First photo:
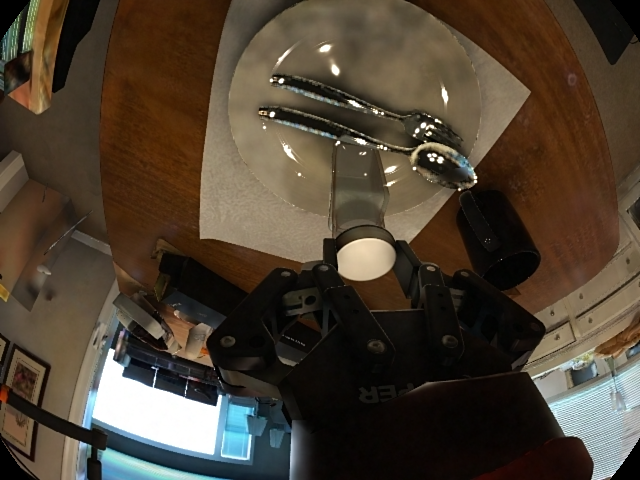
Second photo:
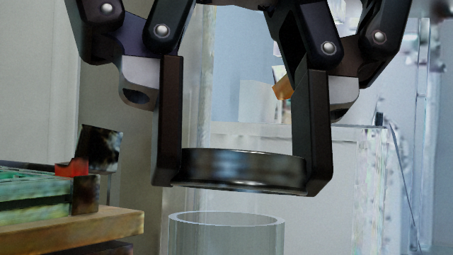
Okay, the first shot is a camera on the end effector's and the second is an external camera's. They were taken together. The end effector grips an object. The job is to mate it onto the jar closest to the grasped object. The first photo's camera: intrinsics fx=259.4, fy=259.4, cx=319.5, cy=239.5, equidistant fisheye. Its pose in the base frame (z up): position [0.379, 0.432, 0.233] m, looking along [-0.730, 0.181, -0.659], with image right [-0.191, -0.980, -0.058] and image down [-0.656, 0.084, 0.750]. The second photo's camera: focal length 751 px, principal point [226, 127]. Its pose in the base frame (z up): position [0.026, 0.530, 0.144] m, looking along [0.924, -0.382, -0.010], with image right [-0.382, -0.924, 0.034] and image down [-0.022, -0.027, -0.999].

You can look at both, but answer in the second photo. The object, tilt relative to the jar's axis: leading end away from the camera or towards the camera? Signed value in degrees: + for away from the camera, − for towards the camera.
-6.6

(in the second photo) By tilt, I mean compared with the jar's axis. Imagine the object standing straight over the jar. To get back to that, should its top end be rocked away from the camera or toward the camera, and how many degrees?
Toward the camera, 6.6 degrees.

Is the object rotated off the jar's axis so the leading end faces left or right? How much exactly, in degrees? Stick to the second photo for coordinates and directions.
Left, 2.4 deg

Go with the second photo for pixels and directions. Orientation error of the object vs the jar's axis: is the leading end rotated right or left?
Left

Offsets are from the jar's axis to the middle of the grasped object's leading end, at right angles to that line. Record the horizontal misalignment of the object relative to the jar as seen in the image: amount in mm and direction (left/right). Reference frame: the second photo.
3.4 mm right

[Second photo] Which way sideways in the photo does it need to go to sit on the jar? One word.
left
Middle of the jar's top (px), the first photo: [359, 236]
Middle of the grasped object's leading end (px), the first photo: [363, 249]
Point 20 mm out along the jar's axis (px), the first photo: [360, 259]
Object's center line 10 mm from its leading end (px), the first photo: [365, 260]
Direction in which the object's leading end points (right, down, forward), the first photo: [-0.01, -0.68, 0.73]
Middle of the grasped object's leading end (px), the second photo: [238, 190]
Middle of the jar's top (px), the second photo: [226, 217]
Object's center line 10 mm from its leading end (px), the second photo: [240, 158]
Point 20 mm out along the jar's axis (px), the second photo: [228, 155]
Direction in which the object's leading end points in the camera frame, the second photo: [-0.08, 0.99, -0.11]
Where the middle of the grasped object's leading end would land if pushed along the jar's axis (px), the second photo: [237, 219]
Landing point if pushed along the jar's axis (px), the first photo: [362, 239]
